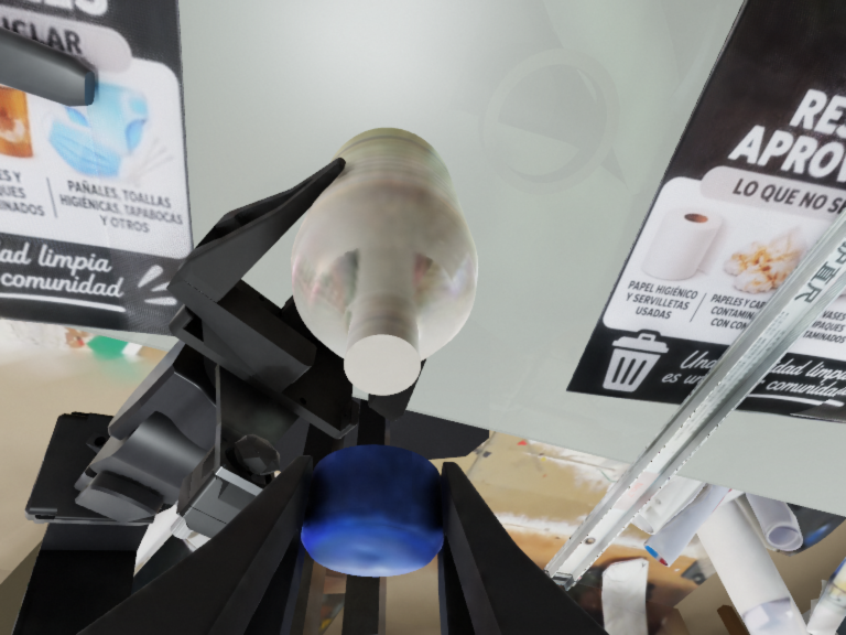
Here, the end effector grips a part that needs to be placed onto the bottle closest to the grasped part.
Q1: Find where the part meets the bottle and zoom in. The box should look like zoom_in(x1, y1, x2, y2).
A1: zoom_in(200, 255, 580, 635)
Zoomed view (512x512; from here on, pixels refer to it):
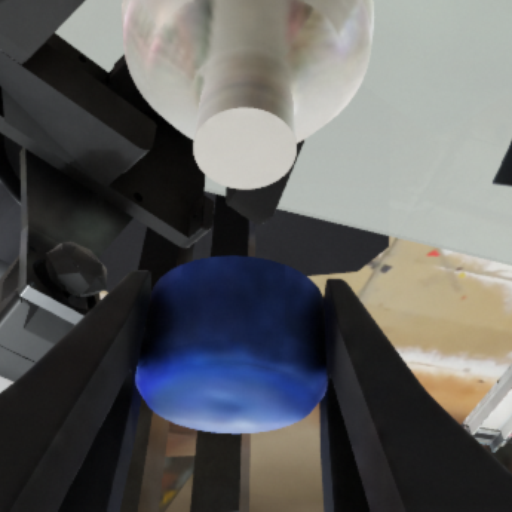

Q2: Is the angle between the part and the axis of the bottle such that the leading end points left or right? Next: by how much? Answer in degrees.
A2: 2 degrees right

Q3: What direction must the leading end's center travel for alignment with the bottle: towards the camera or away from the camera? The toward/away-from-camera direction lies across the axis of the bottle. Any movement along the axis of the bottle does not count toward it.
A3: away

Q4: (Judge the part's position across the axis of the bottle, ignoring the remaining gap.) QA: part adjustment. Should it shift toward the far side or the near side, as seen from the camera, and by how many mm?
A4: Far side, 5.8 mm

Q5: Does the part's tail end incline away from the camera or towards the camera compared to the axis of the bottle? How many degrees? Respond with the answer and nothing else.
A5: 9 degrees away

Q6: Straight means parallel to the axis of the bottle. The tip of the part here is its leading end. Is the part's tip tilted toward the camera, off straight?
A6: Yes.

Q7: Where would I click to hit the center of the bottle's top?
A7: [245, 150]

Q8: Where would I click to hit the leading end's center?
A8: [237, 304]

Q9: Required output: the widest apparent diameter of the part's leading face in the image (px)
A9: 172

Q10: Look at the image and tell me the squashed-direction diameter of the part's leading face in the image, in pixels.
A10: 91

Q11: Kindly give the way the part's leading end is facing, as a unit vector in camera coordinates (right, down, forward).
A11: [-0.01, -0.65, 0.76]

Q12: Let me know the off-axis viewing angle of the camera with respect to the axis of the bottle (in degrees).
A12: 38

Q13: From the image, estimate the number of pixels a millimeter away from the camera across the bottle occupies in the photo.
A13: 3.4

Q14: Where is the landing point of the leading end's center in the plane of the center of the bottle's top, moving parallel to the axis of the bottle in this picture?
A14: [245, 130]

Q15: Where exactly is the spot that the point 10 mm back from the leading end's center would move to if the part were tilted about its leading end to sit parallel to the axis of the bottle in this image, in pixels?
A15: [235, 359]
